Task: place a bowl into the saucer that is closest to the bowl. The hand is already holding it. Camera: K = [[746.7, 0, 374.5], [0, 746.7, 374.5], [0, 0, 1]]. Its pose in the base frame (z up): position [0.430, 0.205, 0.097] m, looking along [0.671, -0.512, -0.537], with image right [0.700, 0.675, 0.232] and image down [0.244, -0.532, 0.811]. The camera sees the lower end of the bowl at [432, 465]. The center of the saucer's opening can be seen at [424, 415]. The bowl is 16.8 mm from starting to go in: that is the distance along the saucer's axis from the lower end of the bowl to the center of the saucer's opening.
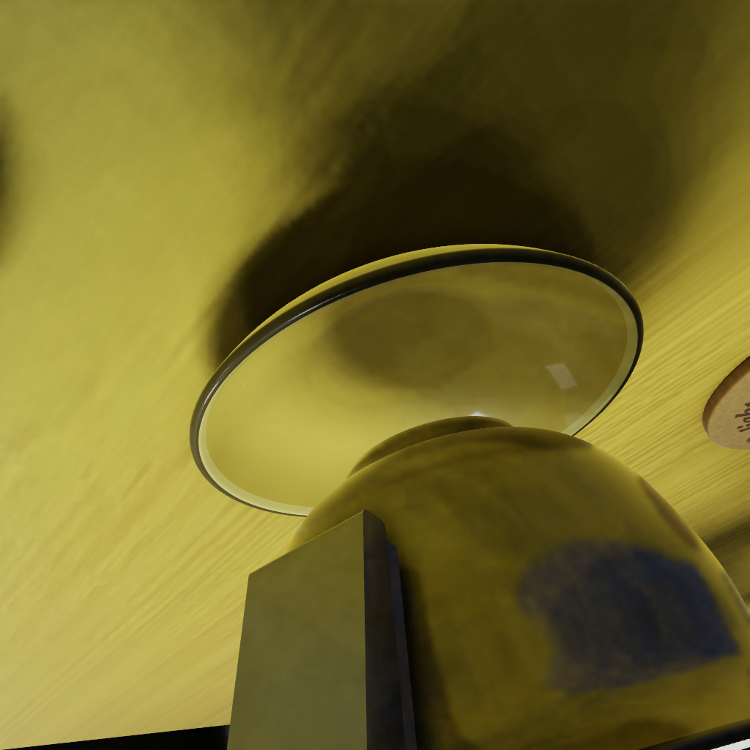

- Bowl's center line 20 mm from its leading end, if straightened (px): [464, 569]
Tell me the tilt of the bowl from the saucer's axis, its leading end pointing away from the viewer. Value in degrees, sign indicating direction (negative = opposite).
0
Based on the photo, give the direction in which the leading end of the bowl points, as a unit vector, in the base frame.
[-0.01, 0.00, -1.00]
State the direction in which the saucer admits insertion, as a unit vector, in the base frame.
[0.00, 0.00, -1.00]
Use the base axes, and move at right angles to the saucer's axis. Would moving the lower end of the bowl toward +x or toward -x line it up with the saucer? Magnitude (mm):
10.8 mm +x
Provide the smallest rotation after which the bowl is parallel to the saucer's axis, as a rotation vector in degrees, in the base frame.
[0, -1, 0]
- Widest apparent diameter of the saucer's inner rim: 446 px
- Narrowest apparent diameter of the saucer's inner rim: 218 px
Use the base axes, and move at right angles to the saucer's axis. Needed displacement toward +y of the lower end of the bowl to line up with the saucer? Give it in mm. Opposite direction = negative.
-5.8
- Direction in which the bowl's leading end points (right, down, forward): [-0.24, -0.81, 0.53]
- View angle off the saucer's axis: 62°
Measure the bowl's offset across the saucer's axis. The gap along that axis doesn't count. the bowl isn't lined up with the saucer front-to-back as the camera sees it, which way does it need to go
back, away from the camera
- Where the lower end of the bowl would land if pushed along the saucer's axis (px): [408, 389]
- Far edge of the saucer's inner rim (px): [448, 495]
